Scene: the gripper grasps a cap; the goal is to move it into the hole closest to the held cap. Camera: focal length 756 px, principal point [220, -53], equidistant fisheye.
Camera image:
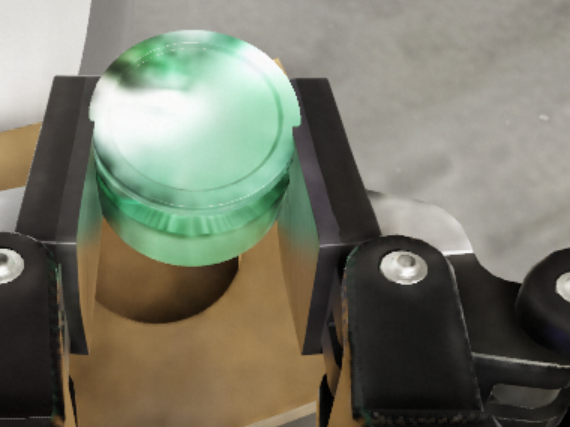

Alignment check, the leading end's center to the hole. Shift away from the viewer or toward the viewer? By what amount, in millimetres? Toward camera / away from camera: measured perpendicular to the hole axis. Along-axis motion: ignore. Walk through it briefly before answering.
Leading end at [190, 178], hole at [156, 241]
Gap along the axis ≈ 28.6 mm
Pushed straight in, it lands at [189, 238]
Its miss has a component of 1.8 px away from the viewer
Scale that way ≈ 4.8 px/mm
Offset = 1.8 / 4.8 = 0.4 mm
Answer: 0.4 mm toward
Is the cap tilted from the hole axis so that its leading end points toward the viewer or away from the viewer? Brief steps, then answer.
If it were straight, the cap would be seen about 24° from end-on
It's seen about 27° from end-on
Its back end leans 27 - 24 = 3° away from the viewer, so its leading end points toward the viewer
Answer: toward
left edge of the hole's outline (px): [70, 243]
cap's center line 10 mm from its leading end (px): [191, 147]
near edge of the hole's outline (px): [159, 323]
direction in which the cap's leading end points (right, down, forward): [-0.05, 0.70, 0.71]
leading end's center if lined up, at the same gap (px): [149, 181]
